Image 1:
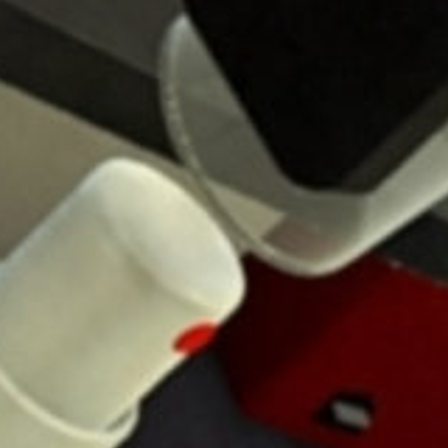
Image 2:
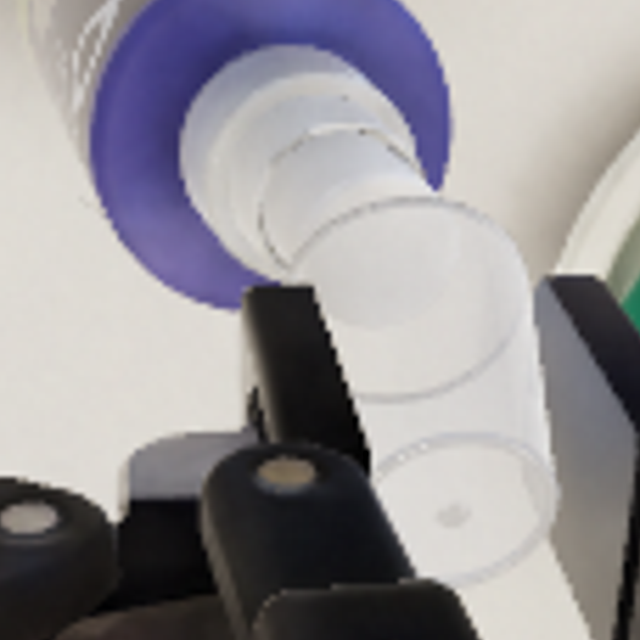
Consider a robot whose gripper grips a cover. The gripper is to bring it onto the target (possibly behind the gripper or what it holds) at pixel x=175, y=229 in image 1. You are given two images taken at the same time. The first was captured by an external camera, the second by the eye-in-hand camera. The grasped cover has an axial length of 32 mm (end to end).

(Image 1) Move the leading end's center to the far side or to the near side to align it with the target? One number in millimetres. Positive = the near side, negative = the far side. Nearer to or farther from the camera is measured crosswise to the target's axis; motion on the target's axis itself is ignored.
-1.8
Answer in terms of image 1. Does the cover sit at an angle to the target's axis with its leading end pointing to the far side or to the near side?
Far side
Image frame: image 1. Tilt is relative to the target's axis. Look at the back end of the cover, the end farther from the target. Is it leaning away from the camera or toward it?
Toward it
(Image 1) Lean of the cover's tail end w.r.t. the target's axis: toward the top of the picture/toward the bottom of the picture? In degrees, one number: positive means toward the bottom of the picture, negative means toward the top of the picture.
12
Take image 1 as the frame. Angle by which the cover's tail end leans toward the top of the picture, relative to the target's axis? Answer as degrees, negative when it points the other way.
-12
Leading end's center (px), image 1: [266, 136]
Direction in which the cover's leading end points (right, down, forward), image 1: [-0.73, 0.48, 0.49]
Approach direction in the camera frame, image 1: [-0.67, 0.70, 0.26]
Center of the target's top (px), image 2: [383, 255]
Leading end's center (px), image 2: [401, 301]
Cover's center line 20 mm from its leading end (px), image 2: [433, 431]
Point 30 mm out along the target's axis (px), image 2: [471, 352]
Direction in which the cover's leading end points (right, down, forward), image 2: [0.00, -0.52, 0.85]
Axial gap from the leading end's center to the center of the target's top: 13.1 mm
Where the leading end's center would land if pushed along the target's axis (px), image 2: [367, 261]
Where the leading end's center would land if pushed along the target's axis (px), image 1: [167, 233]
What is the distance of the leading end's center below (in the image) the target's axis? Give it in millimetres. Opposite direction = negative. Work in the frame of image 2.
0.7
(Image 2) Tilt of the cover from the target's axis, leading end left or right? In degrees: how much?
Right, 6°
